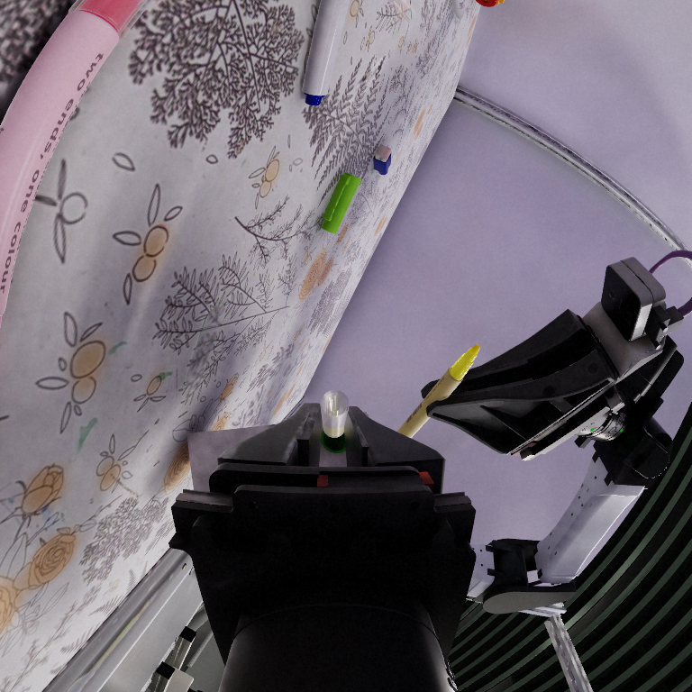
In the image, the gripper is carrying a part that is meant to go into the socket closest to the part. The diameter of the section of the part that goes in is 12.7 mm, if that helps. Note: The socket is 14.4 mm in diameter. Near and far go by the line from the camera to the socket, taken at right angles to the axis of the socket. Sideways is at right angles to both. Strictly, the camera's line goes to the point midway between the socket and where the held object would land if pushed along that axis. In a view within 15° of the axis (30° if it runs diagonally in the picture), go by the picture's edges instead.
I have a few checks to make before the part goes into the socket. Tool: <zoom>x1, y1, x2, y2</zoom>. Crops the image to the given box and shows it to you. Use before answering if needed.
<zoom>300, 350, 410, 460</zoom>
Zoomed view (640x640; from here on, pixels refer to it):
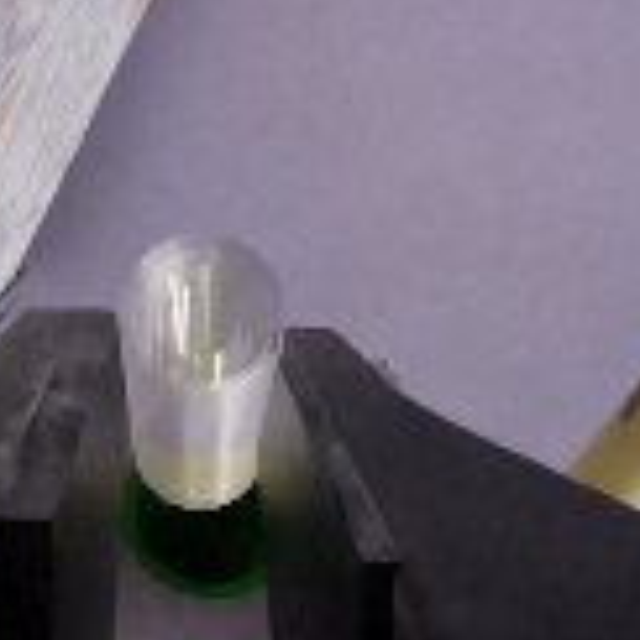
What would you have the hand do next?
Swing the part's rear end 7 degrees right and 17 degrees to the far side, pivoting on its leading end. Shift the part 4.2 mm right and 1.0 mm to the near side. Then push it straight in.
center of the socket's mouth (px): [205, 519]
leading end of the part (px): [198, 448]
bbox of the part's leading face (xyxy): [134, 388, 263, 510]
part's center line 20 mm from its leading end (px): [200, 385]
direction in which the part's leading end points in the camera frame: [-0.04, 0.49, 0.87]
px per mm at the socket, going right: 10.1
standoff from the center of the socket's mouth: 9.5 mm
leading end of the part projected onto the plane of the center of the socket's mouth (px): [173, 491]
